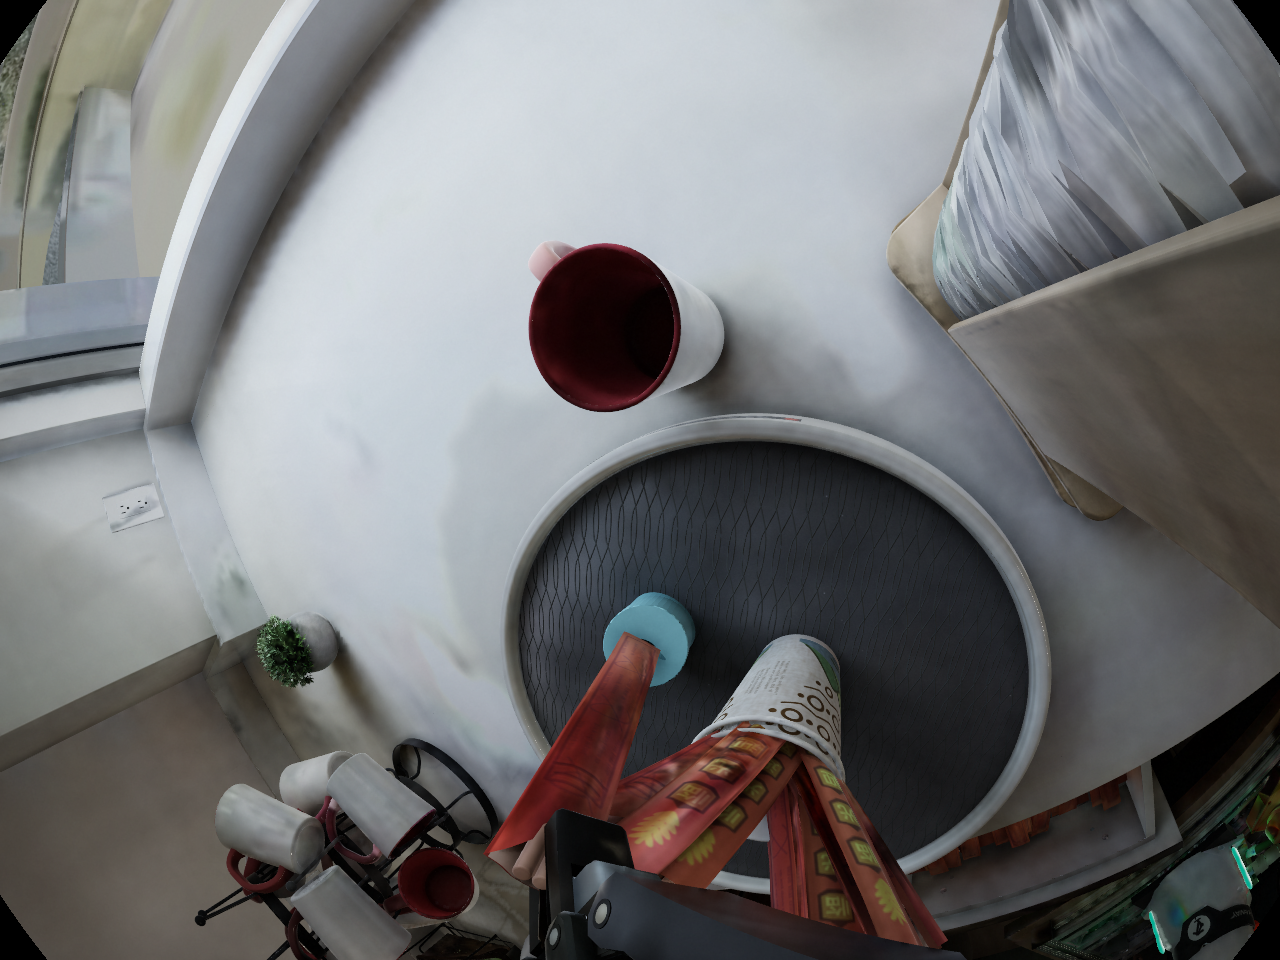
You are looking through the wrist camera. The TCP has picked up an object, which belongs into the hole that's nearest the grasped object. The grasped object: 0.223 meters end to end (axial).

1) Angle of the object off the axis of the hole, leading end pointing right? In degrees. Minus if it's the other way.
-1

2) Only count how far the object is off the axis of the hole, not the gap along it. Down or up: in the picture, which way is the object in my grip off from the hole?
up

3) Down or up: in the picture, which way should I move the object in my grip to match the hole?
down

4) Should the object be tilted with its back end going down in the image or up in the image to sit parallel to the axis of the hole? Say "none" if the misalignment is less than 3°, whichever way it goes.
Up

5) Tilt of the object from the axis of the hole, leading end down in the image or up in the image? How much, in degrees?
Up, 5°
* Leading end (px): [642, 640]
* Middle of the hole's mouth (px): [645, 646]
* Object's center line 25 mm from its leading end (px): [637, 651]
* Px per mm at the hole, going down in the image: 1.5
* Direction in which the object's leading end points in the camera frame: [0.12, 0.03, 0.99]

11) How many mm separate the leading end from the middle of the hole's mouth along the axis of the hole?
Unclear from nearly end-on: about 0 to 27 mm. A side view would help.
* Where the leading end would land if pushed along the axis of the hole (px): [643, 639]
